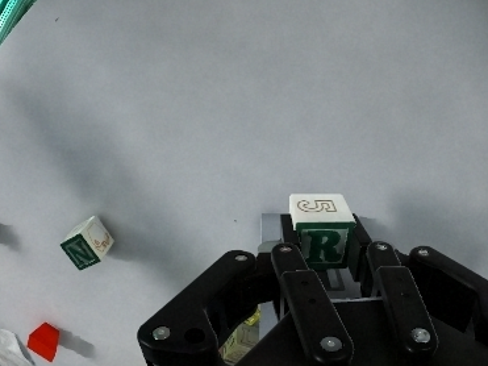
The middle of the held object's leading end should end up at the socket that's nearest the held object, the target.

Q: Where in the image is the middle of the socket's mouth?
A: [308, 270]
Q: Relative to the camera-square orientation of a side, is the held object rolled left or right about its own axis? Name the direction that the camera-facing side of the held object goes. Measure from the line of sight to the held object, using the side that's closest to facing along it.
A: right
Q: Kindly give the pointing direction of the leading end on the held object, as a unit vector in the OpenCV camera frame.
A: [0.00, 0.87, 0.50]
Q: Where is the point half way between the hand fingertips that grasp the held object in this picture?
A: [316, 230]
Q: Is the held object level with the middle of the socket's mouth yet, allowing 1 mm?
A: no
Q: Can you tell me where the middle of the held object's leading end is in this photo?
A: [316, 253]
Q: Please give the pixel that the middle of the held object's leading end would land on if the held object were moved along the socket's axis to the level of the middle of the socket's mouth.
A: [313, 269]
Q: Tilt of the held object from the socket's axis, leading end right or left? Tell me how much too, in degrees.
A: right, 1 deg
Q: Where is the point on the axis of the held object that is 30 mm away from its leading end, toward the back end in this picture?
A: [321, 206]
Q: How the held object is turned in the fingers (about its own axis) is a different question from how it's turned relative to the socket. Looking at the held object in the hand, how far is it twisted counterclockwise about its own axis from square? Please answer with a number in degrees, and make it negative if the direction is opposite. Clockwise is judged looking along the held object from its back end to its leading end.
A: 0
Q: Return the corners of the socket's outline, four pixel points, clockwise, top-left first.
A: [281, 254], [330, 254], [339, 287], [284, 288]
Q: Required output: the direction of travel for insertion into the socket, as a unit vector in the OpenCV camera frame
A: [-0.03, 0.88, 0.48]
